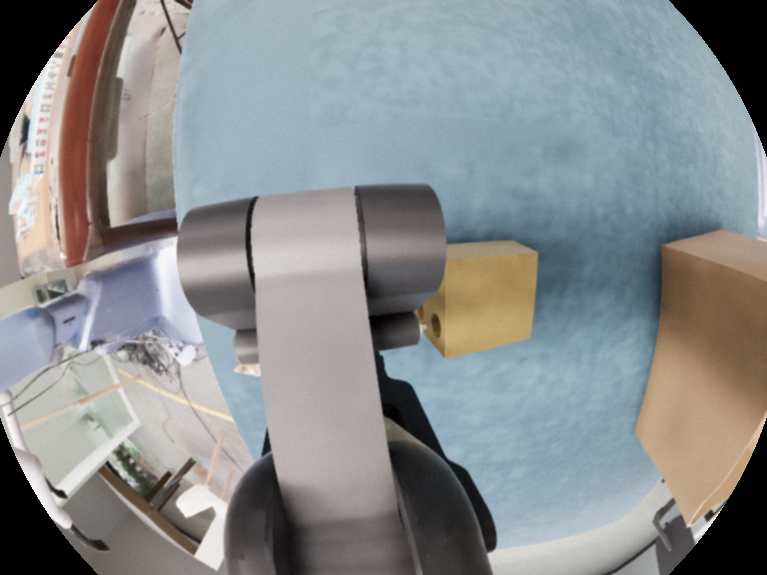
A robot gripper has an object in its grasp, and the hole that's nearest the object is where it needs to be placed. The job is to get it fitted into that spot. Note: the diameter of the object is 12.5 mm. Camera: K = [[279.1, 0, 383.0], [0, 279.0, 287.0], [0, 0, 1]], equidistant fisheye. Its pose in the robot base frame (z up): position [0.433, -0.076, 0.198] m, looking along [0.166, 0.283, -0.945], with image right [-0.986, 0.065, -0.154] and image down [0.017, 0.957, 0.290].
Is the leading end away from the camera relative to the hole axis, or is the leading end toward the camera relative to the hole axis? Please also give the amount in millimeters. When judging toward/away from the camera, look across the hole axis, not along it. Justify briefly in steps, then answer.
Leading end at (425, 325), hole at (436, 325)
Gap along the axis ≈ 6.6 mm
Pushed straight in, it lands at (437, 323)
Its miss has a component of 1.6 px toward the camera
Scale that way ≈ 0.64 px/mm
Offset = 1.6 / 0.64 = 2.5 mm
So: 2.5 mm toward
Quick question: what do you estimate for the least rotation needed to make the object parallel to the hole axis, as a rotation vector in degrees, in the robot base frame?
[0, 13, 0]
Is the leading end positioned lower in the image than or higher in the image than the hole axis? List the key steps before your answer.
Leading end at (425, 325), hole at (436, 325)
Gap along the axis ≈ 6.6 mm
Pushed straight in, it lands at (437, 323)
Its miss has a component of 1.6 px up in the image
Scale that way ≈ 1.85 px/mm
Offset = 1.6 / 1.85 = 0.9 mm
So: Higher
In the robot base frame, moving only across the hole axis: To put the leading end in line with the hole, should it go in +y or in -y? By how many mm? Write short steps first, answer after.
Move down in the image ≈ 0.9 mm, along [-0.16, 0.90, 0.41]
Move away from the camera ≈ 2.5 mm, along [0.32, 0.44, -0.84]
y: 0.9 × 0.9 + 2.5 × 0.44 = 1.9 mm
So: 1.9 mm +y
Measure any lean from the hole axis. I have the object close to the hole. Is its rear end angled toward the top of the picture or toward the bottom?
Bottom
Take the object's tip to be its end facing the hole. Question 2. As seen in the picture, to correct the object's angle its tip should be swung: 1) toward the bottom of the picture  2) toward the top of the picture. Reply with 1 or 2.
1
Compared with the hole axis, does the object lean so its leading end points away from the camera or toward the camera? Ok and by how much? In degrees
12° away
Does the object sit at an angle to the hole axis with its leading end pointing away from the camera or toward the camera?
Away
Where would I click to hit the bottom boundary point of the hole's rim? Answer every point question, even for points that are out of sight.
(438, 337)
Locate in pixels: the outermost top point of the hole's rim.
(434, 313)
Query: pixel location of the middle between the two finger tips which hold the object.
(340, 351)
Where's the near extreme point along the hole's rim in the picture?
(440, 324)
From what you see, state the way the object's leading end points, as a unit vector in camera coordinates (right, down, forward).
[0.91, -0.17, 0.39]
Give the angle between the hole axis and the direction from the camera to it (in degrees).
70
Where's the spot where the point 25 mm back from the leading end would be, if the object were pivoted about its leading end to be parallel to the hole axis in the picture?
(379, 332)
